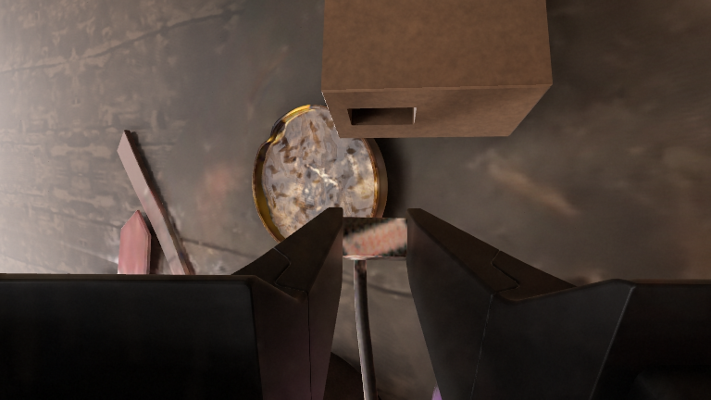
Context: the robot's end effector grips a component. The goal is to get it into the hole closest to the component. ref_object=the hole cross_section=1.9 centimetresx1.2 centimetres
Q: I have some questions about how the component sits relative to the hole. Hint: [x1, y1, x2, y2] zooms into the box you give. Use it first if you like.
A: [250, 0, 650, 400]
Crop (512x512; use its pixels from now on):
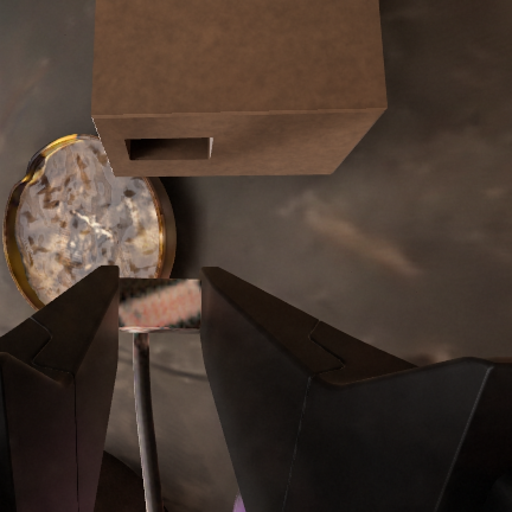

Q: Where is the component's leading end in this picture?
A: [159, 283]

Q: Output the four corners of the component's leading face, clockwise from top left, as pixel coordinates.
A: [115, 276], [201, 278], [199, 288], [121, 287]

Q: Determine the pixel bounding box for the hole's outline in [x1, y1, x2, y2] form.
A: [124, 137, 213, 160]

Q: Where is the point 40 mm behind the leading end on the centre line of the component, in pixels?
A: [153, 482]

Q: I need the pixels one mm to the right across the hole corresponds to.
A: 4.5

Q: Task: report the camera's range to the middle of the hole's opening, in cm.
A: 11.3 cm

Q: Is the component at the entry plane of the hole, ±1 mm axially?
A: No

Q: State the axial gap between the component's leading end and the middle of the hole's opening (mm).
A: 30.0 mm

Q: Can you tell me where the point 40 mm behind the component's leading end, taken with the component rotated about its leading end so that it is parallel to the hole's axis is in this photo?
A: [156, 479]

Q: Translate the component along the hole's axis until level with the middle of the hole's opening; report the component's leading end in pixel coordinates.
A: [160, 153]

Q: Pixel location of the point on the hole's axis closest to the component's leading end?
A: [167, 281]

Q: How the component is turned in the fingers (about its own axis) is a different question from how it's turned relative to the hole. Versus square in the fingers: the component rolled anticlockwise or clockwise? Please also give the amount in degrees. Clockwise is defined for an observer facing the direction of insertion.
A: Anticlockwise, 7 deg

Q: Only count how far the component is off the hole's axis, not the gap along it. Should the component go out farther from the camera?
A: No

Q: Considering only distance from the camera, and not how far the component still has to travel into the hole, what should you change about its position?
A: Move it closer to the camera

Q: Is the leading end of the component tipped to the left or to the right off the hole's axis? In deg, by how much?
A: Right, 1 deg

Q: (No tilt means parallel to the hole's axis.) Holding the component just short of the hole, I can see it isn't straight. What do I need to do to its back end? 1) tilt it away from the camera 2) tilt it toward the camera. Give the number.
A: 1

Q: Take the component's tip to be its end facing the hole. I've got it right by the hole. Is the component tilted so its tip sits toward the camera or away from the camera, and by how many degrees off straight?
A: Tip away from the camera, 4°
